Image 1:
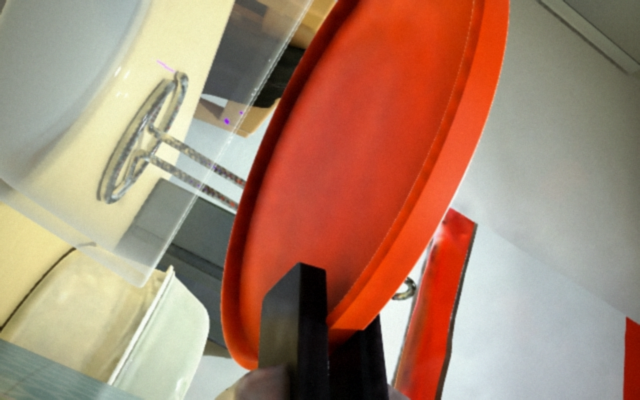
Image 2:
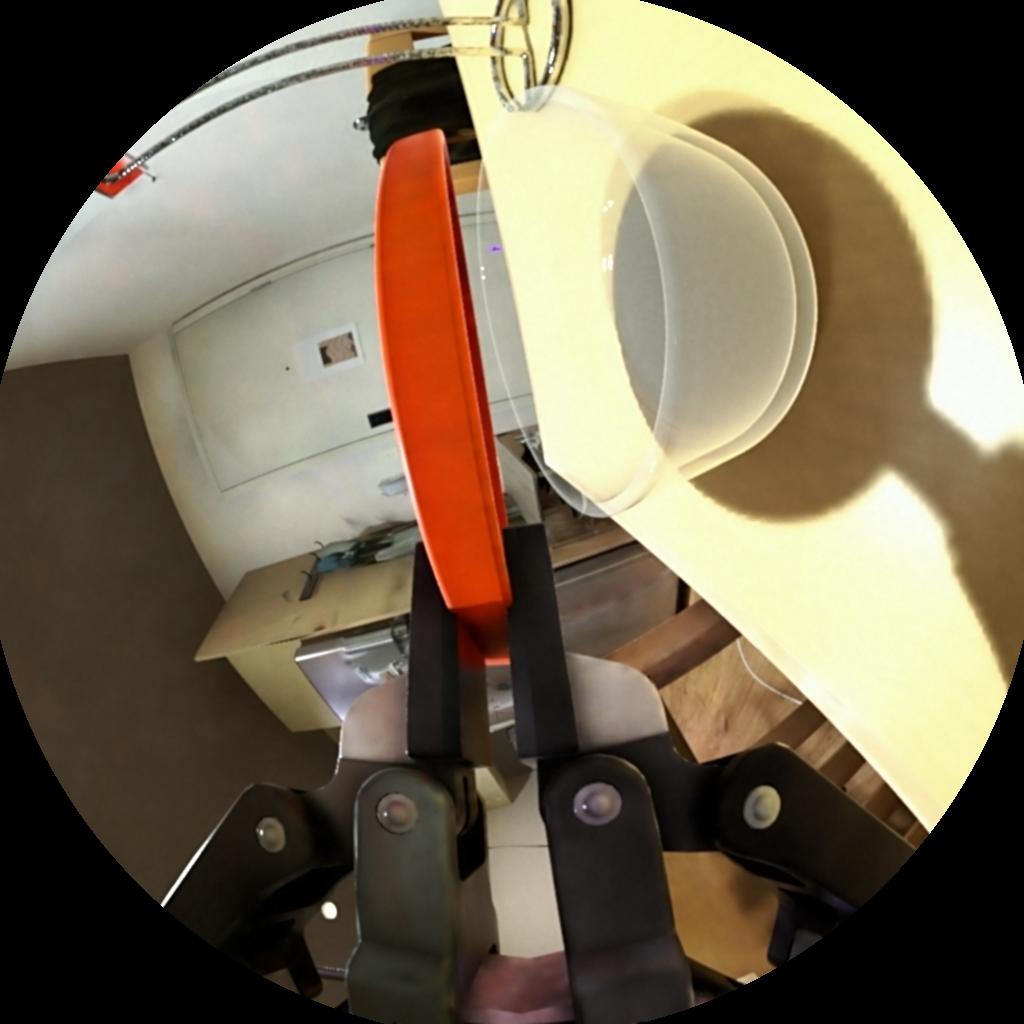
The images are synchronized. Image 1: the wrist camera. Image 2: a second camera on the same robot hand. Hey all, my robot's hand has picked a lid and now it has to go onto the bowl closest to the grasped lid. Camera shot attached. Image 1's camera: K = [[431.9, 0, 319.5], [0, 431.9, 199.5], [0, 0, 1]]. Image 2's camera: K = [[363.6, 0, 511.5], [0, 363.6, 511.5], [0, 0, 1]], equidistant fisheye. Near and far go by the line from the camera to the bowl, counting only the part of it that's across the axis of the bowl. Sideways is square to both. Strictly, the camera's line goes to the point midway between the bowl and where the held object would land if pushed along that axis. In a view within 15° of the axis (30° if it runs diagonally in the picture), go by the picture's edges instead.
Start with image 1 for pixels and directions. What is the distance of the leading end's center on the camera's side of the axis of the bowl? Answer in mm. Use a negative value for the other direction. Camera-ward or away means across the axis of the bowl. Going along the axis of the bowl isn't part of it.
27.1
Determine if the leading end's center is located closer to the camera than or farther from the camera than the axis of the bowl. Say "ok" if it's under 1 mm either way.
closer
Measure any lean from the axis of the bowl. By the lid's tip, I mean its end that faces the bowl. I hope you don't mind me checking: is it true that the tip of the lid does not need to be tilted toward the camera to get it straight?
Yes
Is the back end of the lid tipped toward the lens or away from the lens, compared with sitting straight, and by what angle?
Away from the lens, 8°
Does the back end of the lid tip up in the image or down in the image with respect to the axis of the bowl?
up
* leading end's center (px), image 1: (309, 137)
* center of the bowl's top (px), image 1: (242, 119)
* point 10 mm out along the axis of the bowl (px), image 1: (263, 132)
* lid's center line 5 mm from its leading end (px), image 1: (320, 143)
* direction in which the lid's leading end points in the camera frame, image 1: [-0.86, -0.36, -0.36]
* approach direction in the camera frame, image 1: [-0.84, -0.49, -0.23]
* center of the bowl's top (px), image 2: (531, 306)
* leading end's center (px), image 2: (485, 395)
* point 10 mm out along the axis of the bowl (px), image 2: (503, 310)
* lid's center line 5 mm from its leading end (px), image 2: (470, 397)
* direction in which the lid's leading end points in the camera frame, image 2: [0.99, -0.16, 0.01]
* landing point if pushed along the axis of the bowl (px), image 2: (553, 380)
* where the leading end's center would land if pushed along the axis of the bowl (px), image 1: (252, 102)
